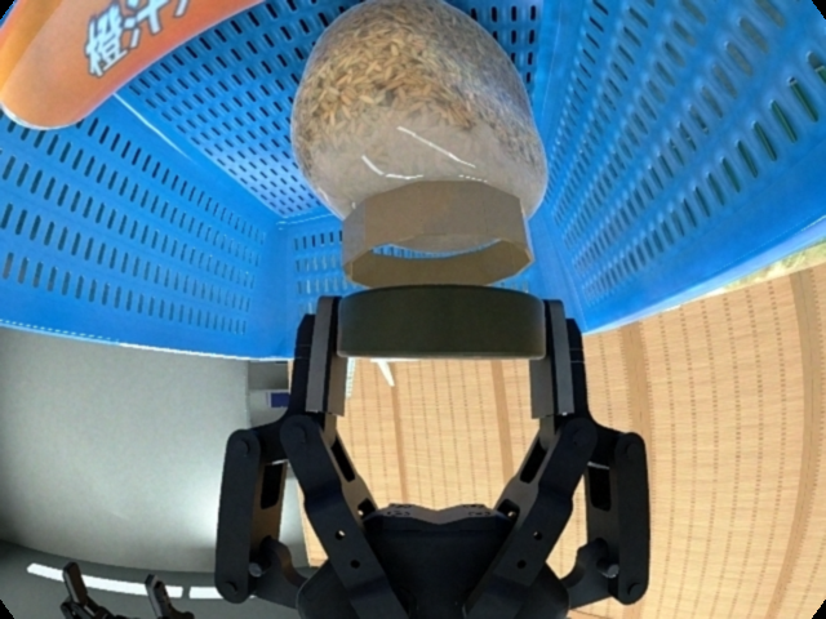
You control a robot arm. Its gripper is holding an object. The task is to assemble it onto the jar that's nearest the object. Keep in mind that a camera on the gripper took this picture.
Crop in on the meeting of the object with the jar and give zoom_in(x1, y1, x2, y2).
zoom_in(240, 90, 590, 440)
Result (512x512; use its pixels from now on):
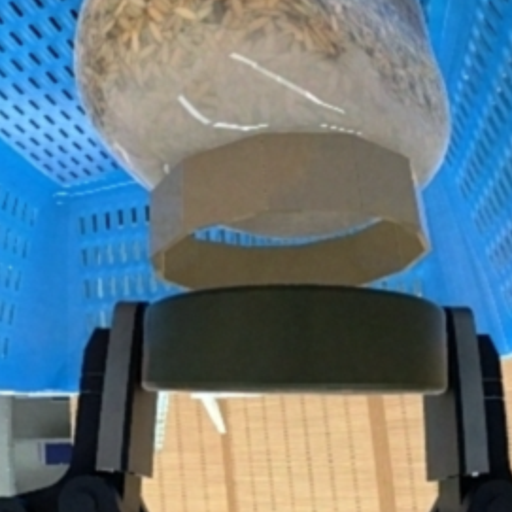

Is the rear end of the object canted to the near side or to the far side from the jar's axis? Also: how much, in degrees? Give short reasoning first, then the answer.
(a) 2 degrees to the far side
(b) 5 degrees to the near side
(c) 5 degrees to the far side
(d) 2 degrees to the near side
If it were straight, the object would be seen about 79° from end-on
It's seen about 81° from end-on
Its rear end leans 81 - 79 = 2° to the far side, so its leading end points to the near side
Answer: a

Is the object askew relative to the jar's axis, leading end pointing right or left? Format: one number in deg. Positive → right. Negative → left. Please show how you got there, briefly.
Leading end at [295, 314]
10 mm back along its center line: [294, 360]
If it were straight, that would be at [298, 359]
The difference has a component of 3.7 px left
At about 4.57 px/mm, that's 3.7 / 4.57 = 0.8 mm
Its rear end leans asin(0.8 / 10) = 5° that way, so its leading end points right
Answer: 5

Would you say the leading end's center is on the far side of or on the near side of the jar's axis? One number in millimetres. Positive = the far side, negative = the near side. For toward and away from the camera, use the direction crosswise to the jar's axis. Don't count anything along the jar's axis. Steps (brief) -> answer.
Leading end at [295, 314], jar at [291, 264]
Gap along the axis ≈ 9.1 mm
Pushed straight on, it lands at [292, 275]
Its miss has a component of 11.0 px to the far side
Scale that way ≈ 1.31 px/mm
Offset = 11.0 / 1.31 = 8.4 mm
Answer: 8.4
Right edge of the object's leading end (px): [439, 315]
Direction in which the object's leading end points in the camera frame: [0.02, -0.99, 0.15]
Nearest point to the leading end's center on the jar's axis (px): [295, 306]
